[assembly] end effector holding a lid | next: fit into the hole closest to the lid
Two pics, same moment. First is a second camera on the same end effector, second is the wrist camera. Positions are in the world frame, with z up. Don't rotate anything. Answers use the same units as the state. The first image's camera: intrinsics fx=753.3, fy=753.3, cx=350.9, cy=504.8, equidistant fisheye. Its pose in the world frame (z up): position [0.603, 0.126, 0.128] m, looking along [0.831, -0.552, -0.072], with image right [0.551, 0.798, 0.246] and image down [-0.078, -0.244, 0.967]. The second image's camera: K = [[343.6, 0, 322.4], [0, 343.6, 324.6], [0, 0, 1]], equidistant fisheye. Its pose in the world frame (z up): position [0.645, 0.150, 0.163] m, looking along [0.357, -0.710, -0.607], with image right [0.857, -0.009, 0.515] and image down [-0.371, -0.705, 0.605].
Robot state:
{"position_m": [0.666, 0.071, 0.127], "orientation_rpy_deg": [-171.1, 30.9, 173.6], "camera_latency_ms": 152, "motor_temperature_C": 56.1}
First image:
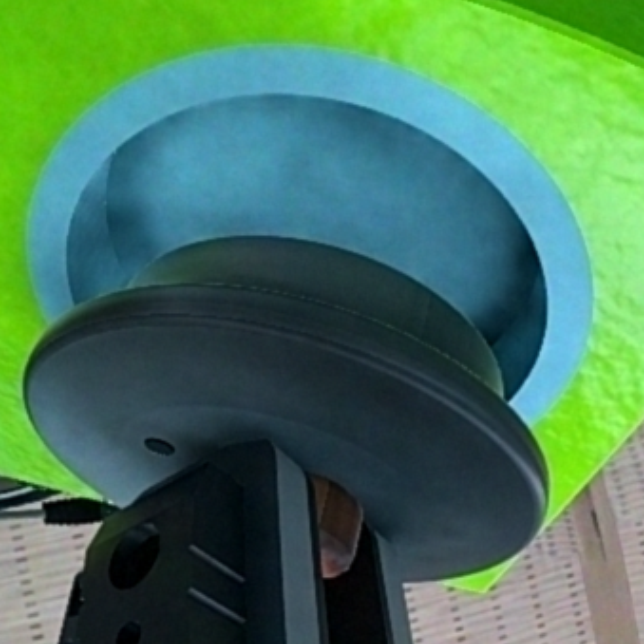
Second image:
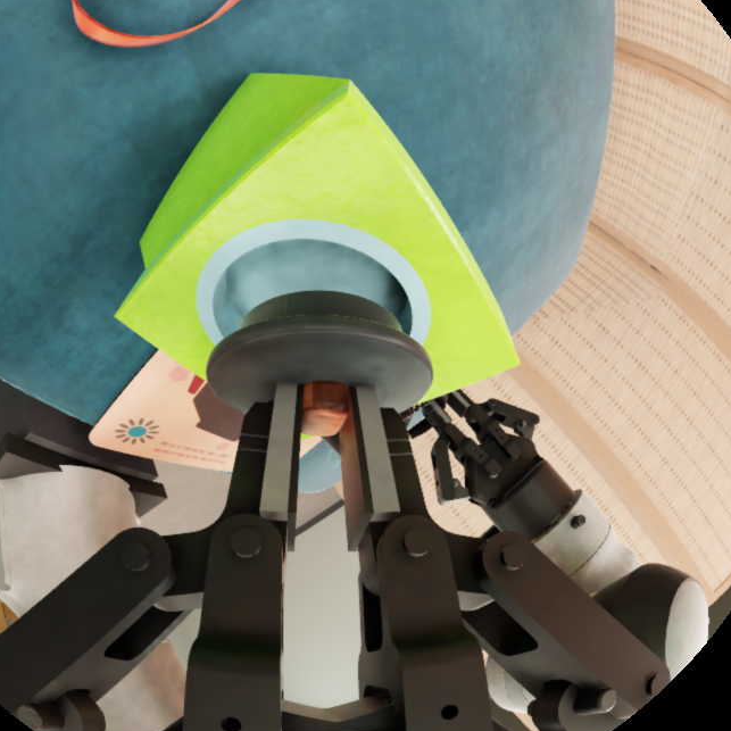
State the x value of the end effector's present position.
0.666
